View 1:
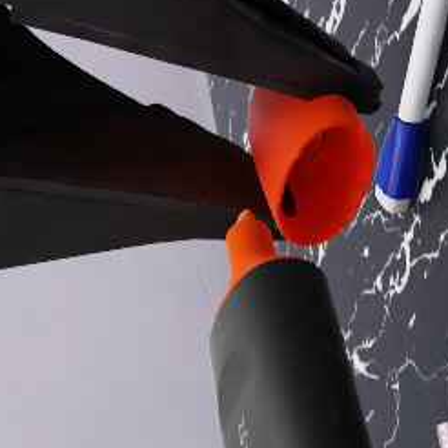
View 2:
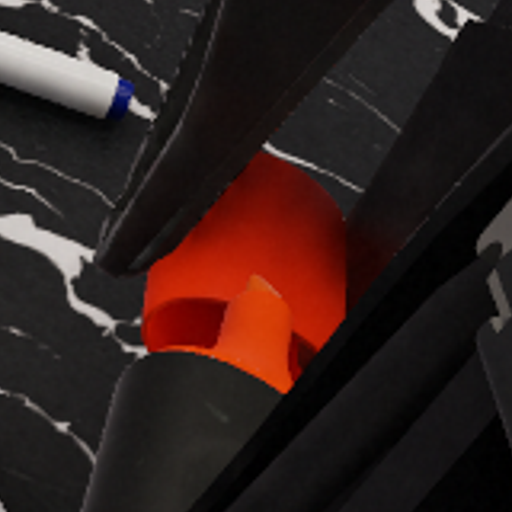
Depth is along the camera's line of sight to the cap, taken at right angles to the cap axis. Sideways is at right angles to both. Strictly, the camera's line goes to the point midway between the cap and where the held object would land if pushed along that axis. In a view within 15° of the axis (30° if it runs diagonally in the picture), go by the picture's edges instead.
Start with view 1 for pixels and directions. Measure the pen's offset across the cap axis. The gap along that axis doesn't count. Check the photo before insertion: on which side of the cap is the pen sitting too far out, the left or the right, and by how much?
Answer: The left, 15.2 mm
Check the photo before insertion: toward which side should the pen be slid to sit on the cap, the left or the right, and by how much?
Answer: The right, 15.2 mm
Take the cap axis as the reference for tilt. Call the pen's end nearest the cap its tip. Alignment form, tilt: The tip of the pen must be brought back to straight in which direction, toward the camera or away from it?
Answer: The tip must be brought back 2° away from the camera.
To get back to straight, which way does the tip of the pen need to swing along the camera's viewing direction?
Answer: Away from the camera
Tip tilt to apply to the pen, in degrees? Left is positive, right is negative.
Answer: +5°
